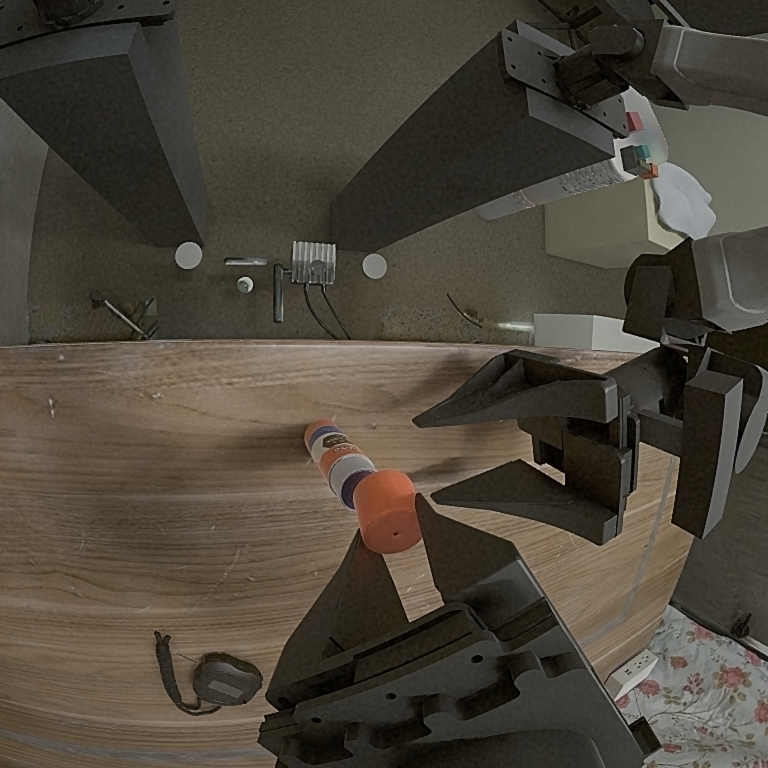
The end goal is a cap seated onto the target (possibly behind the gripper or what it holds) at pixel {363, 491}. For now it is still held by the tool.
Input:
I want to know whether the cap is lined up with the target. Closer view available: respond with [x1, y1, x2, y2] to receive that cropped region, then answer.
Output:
[290, 410, 440, 560]
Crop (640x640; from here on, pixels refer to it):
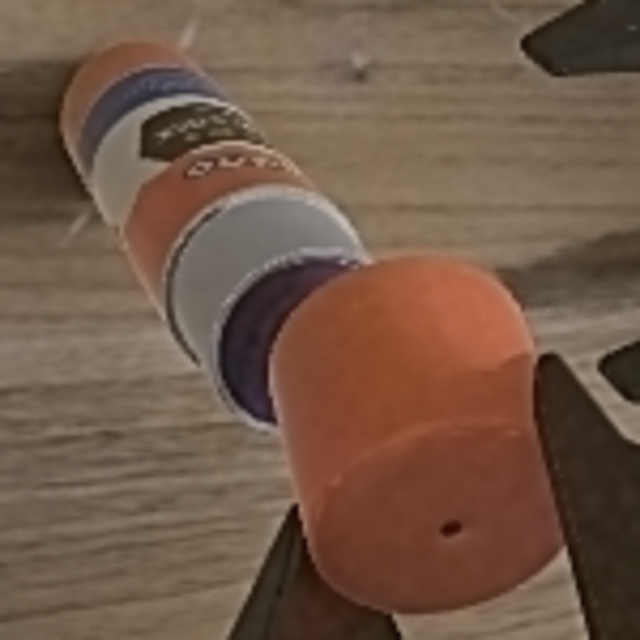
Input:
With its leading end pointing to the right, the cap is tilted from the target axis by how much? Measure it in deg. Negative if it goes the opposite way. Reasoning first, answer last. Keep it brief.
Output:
Leading end at (398,359)
20 mm back along its center line: (440,494)
If it were straight, that would be at (474,444)
The difference has a component of 29.7 px to the left
At about 10.09 px/mm, that's 29.7 / 10.09 = 2.9 mm
Its rear end leans asin(2.9 / 20) = 8° that way, so its leading end points to the right
=> 8
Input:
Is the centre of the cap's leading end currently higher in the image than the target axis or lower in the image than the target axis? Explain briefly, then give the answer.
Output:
Leading end at (398,359), target at (312,346)
Gap along the axis ≈ 23.2 mm
Pushed straight on, it lands at (327,278)
Its miss has a component of 65.4 px toward the top of the picture
Scale that way ≈ 7.81 px/mm
Offset = 65.4 / 7.81 = 8.4 mm
=> Higher
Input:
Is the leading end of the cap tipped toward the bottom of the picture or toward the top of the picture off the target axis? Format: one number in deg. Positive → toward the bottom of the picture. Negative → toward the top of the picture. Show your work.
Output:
Leading end at (398,359)
20 mm back along its center line: (440,494)
If it were straight, that would be at (474,444)
The difference has a component of 49.2 px toward the bottom of the picture
At about 9.17 px/mm, that's 49.2 / 9.17 = 5.4 mm
Its rear end leans asin(5.4 / 20) = 16° that way, so its leading end points toward the top of the picture
=> -16
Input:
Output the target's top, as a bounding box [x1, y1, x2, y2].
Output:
[210, 250, 410, 437]
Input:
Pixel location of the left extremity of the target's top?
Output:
(209,360)
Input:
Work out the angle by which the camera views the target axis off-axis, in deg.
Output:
30
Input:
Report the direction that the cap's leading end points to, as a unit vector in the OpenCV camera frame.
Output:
[-0.20, -0.42, 0.89]
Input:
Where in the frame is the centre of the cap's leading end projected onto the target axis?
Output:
(380,433)
